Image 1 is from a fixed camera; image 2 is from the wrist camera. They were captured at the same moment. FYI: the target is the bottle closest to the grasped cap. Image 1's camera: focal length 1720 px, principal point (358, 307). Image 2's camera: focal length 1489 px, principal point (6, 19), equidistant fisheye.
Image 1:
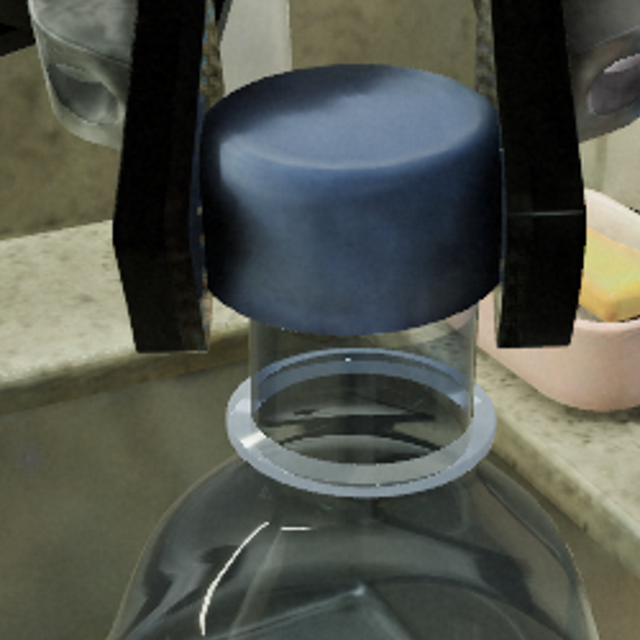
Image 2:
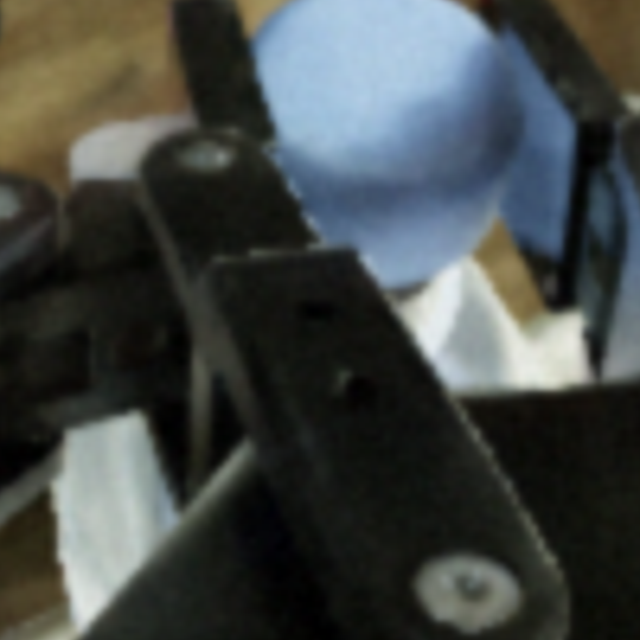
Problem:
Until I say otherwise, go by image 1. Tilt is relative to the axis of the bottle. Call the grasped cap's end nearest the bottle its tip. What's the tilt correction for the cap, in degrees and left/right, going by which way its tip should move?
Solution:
2° left
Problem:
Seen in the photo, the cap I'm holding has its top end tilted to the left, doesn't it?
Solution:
Yes
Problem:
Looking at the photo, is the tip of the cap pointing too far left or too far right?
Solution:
It's pointing too far right.
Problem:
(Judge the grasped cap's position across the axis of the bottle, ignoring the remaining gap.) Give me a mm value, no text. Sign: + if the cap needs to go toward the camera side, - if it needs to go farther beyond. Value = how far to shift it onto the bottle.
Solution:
-3.1
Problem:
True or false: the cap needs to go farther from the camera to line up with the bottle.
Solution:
True
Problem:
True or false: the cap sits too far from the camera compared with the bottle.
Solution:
False
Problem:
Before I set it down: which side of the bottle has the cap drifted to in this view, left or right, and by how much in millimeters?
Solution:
Left, 1.2 millimeters
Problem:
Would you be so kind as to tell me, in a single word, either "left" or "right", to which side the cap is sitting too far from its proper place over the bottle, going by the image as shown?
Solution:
left
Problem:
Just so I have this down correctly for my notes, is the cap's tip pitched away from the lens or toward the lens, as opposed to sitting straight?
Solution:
Away
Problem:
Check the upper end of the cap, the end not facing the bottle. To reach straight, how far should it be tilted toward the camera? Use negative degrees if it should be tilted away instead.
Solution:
-3°
